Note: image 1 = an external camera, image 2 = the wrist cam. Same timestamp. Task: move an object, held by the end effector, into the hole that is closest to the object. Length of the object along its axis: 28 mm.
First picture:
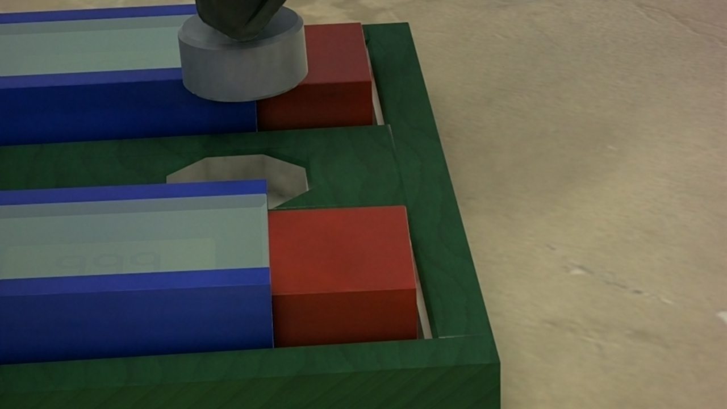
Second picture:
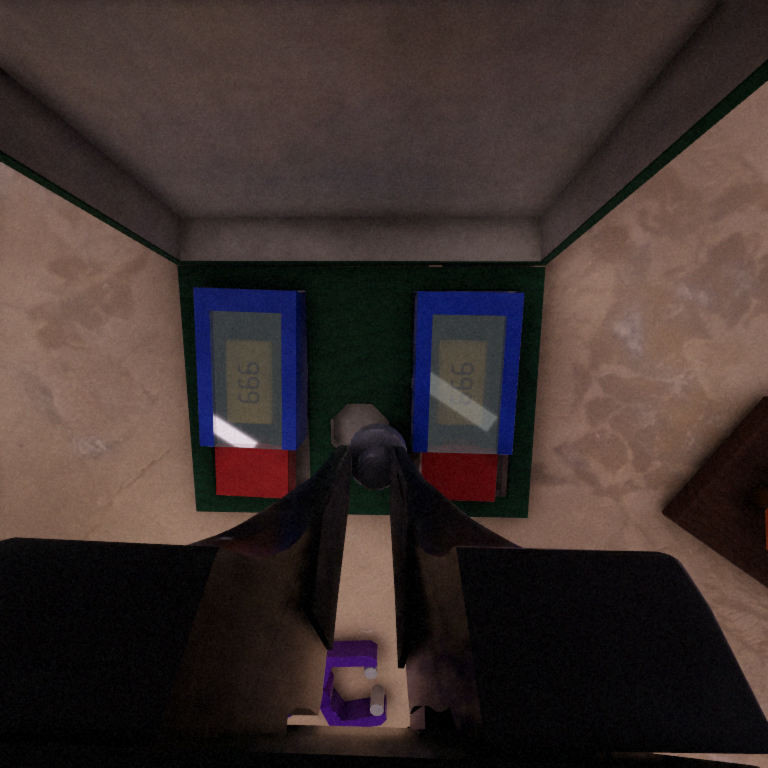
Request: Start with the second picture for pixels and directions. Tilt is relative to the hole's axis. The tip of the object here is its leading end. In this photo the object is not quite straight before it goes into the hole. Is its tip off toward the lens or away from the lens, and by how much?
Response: Away from the lens, 3°

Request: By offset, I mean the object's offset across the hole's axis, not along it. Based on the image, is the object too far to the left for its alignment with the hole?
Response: No

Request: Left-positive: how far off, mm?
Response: -10.4 mm

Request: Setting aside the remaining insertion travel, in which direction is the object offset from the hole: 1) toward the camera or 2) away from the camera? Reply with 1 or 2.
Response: 2

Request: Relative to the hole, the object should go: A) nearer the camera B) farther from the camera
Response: A

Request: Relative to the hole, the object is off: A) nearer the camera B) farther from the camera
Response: B
